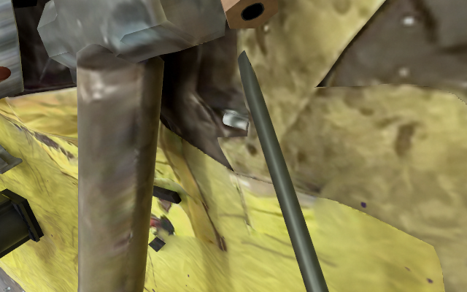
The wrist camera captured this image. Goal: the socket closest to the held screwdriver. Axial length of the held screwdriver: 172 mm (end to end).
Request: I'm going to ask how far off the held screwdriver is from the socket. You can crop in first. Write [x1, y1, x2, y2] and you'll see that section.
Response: [160, 0, 360, 200]
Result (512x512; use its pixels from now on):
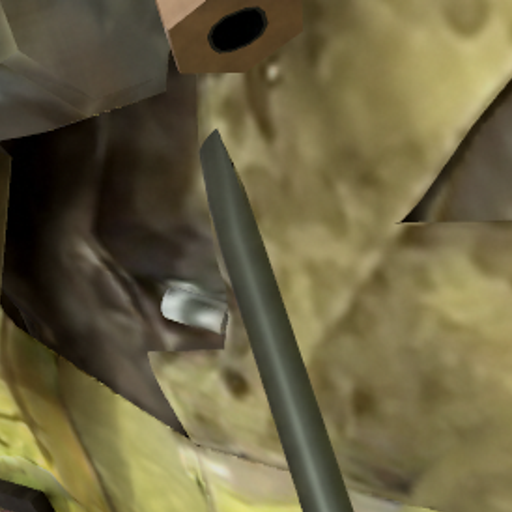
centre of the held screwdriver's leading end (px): [208, 140]
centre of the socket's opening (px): [238, 30]
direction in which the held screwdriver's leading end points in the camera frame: [-0.25, -0.88, 0.40]
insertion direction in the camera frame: [-0.28, -0.92, 0.27]
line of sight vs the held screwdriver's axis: 53 deg
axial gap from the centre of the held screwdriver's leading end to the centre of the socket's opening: 6.1 mm
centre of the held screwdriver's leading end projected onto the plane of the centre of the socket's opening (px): [193, 96]
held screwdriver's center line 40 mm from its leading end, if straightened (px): [318, 471]

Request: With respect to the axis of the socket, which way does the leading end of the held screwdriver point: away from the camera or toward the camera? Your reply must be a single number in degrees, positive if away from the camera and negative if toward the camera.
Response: 8

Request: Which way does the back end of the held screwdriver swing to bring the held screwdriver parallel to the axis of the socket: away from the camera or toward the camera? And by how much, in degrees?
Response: away, 8 deg

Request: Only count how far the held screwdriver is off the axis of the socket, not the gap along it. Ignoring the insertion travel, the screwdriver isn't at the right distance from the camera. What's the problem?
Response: It's too far from the camera.
